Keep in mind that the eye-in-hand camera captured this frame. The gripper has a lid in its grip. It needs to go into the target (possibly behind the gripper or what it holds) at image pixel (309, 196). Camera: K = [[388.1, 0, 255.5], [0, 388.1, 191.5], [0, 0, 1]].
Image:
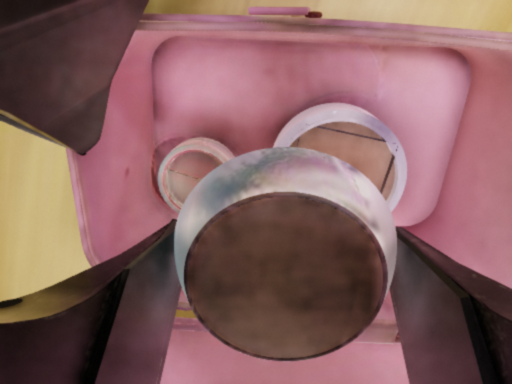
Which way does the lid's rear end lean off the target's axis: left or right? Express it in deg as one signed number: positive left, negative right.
-1
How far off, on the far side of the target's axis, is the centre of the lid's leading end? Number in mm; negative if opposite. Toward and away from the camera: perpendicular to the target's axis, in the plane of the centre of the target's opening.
11.5
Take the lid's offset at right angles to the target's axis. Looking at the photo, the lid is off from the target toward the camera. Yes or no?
No
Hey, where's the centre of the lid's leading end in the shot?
(283, 253)
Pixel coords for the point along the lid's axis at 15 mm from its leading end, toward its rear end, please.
(283, 280)
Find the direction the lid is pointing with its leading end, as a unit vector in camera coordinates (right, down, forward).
[0.05, -0.39, 0.92]
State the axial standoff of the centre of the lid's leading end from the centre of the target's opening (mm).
21.8 mm
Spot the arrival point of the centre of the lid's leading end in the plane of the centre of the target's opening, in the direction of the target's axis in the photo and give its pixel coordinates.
(283, 224)
